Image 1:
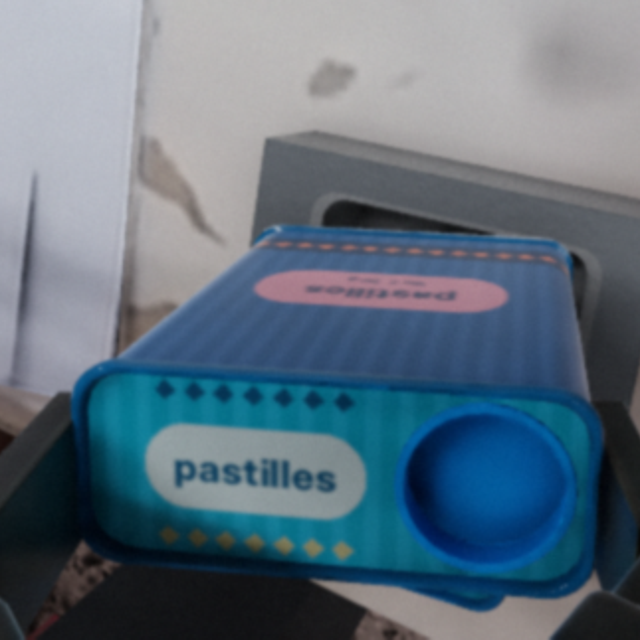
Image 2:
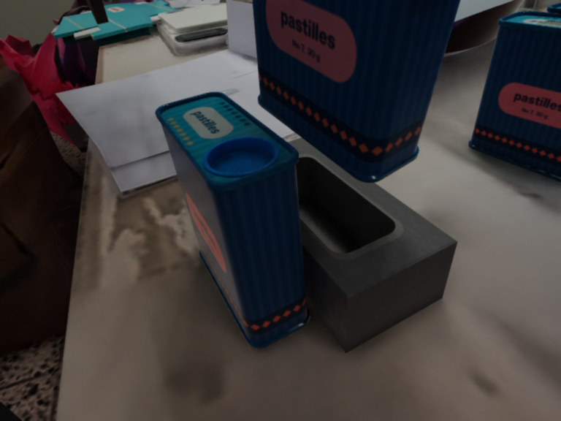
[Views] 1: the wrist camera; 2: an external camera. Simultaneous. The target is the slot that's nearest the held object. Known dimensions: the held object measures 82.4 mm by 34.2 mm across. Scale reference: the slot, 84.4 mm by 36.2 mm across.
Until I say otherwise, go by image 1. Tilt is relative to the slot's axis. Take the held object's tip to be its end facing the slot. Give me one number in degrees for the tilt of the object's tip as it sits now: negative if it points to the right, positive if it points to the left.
+9.6°

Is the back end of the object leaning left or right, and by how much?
Right, 9.6°

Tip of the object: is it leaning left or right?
Left.

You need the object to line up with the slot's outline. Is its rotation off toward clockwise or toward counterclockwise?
It's off toward counterclockwise.

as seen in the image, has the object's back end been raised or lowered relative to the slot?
it's been lowered.

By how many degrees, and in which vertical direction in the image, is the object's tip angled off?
3.5° up

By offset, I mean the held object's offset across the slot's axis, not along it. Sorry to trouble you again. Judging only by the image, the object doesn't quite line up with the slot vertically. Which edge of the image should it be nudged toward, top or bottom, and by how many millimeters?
Bottom, 6 mm

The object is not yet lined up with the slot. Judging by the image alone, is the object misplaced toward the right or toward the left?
Toward the right
